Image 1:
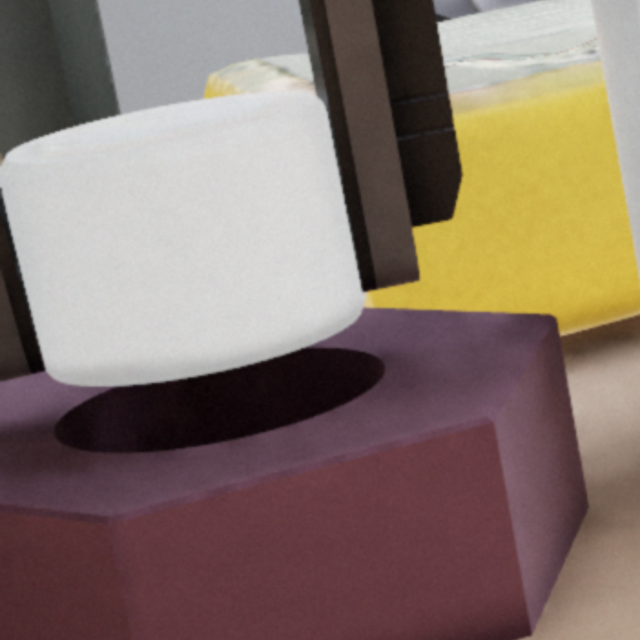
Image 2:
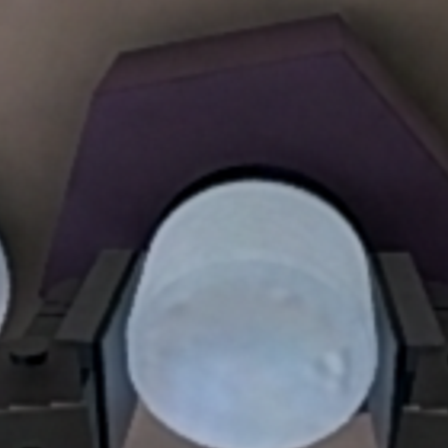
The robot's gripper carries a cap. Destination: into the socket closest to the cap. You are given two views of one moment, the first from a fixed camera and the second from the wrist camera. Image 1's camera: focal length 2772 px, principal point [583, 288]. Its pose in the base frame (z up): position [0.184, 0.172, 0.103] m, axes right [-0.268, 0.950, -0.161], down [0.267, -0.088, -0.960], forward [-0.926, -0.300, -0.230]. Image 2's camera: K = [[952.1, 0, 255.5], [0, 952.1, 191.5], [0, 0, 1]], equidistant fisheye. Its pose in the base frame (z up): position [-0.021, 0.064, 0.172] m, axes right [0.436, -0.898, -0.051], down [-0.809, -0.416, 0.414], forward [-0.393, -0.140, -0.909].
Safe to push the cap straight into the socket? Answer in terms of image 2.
No. Shift the cap 0.16 cm to the far side. Then guide it straight in.
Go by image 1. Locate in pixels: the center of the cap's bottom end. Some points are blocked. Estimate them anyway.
[206, 339]
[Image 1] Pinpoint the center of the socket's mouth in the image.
[220, 397]
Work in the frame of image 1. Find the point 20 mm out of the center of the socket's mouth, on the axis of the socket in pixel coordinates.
[186, 229]
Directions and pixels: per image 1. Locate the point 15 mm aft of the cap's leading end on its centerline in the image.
[179, 211]
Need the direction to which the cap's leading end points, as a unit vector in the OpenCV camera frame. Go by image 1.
[0.17, 0.96, 0.21]
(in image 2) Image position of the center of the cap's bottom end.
[257, 278]
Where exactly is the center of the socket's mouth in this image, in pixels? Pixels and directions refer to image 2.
[257, 265]
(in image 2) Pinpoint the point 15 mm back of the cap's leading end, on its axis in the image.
[253, 327]
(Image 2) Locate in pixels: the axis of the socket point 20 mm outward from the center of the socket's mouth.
[251, 326]
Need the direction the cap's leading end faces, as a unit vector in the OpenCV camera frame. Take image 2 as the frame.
[0.05, -0.43, 0.90]
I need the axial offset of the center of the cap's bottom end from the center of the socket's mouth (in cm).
0.74
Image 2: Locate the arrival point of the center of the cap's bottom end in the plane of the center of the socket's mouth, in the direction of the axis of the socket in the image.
[259, 257]
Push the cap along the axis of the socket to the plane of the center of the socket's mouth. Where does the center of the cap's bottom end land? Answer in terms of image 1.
[218, 401]
